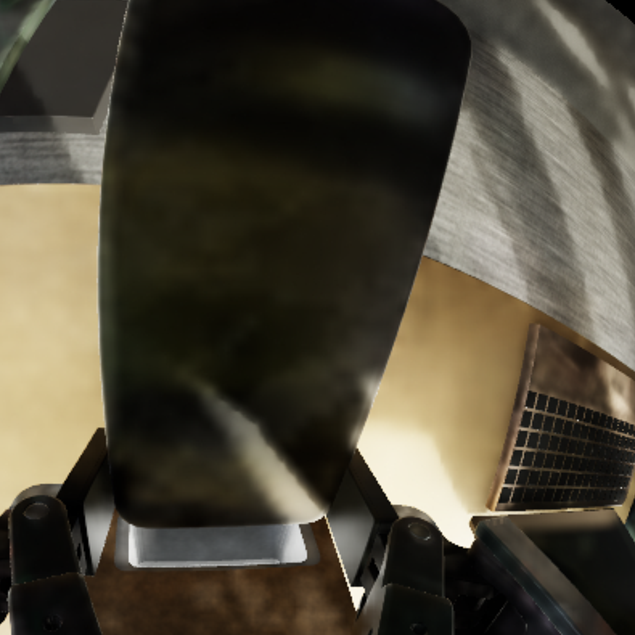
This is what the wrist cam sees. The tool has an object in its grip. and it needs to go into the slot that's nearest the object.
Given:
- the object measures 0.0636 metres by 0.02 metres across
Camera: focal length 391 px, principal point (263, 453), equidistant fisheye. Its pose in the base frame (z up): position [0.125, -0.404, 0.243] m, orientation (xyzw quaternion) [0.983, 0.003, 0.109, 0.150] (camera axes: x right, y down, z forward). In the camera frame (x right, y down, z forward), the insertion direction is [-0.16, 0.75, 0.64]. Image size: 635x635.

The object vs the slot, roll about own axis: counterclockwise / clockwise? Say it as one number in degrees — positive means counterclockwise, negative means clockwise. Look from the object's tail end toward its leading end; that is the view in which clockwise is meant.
0
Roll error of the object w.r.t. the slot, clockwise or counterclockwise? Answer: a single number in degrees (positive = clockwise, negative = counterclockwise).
0
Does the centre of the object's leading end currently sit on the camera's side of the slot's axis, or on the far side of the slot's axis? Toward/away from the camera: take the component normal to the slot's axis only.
camera's side
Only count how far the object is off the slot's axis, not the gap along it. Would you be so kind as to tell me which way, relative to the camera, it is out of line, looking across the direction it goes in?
Toward the camera
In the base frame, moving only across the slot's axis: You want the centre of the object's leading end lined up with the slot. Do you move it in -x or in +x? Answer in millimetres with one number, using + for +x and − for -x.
1.8
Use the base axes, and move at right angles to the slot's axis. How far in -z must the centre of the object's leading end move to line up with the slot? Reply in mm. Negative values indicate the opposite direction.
7.6
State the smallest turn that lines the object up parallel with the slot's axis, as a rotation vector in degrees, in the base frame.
[-1, 0, 0]
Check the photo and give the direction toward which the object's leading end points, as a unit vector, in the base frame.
[-0.03, -0.90, -0.43]
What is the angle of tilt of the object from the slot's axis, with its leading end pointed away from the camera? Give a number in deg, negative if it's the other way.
1
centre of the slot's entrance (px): (217, 539)
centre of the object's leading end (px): (221, 505)
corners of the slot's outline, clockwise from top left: (130, 515), (295, 513), (309, 561), (127, 566)
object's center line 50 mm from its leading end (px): (241, 361)
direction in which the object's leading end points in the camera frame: [-0.16, 0.73, 0.66]
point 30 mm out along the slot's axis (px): (224, 485)
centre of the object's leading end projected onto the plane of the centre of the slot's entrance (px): (215, 558)
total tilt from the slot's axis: 1 degree
